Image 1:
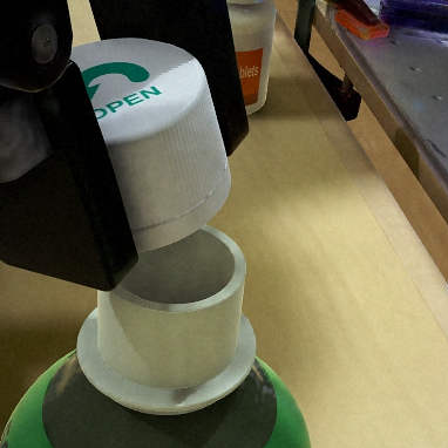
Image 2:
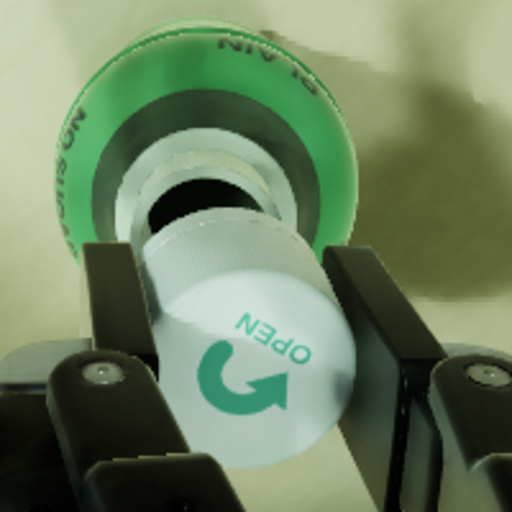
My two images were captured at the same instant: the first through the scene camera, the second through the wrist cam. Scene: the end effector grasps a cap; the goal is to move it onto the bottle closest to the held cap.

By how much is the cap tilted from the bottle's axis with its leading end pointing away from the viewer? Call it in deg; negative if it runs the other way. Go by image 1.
2
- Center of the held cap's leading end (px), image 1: (137, 192)
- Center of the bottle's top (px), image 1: (173, 262)
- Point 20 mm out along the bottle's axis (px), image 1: (178, 169)
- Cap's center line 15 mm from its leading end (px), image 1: (115, 117)
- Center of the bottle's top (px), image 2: (206, 242)
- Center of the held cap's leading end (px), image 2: (223, 302)
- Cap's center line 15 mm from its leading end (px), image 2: (240, 352)
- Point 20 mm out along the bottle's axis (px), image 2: (208, 272)
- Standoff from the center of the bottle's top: 14.3 mm
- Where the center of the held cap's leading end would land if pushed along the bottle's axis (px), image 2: (220, 278)
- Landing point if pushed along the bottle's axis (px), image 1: (136, 257)
